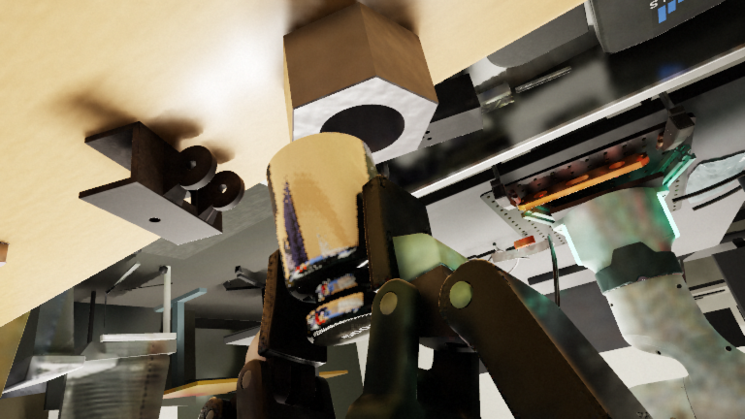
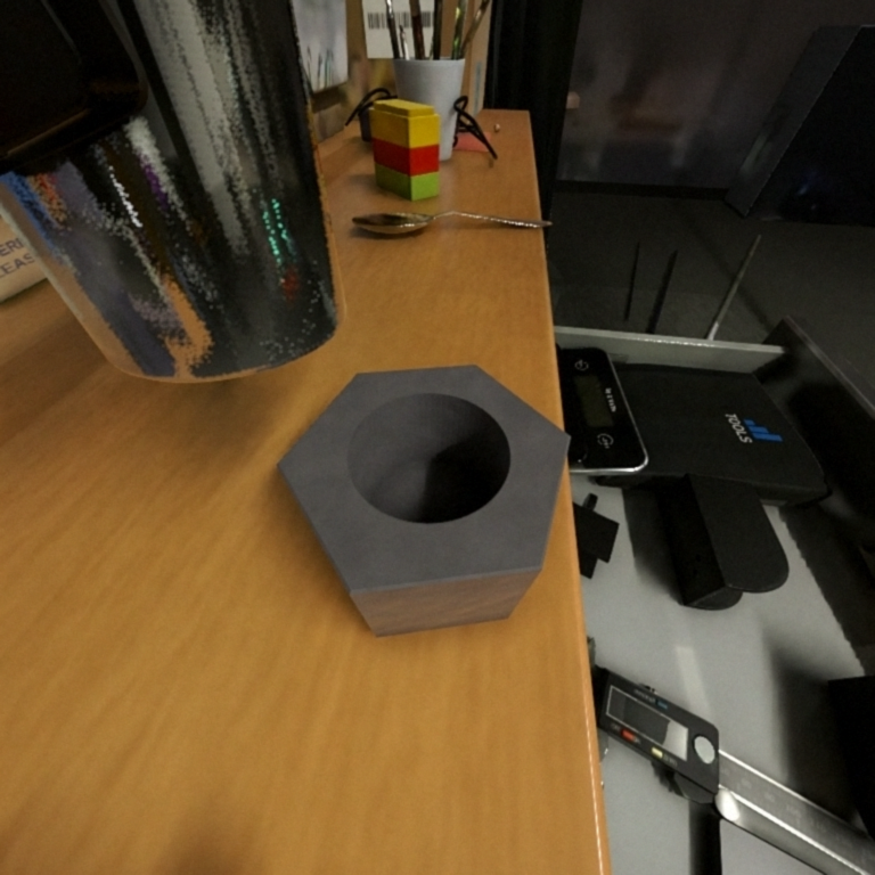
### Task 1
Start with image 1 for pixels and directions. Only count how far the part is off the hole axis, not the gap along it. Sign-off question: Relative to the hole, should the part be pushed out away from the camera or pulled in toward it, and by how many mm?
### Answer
Out away from the camera, 27.9 mm

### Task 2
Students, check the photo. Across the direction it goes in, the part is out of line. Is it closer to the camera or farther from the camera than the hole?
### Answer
Closer

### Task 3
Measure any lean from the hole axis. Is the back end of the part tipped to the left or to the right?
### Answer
right

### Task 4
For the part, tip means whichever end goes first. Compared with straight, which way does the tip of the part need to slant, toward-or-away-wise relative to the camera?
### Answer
Toward the camera

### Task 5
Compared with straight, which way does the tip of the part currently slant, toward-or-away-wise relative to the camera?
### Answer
Away from the camera

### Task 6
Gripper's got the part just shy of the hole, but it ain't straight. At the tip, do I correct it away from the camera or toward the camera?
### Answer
Toward

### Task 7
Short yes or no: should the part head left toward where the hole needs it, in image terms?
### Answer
No

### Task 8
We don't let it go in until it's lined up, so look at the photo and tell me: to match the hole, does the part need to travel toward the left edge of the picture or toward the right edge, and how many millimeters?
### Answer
Toward the right edge, 18.9 mm
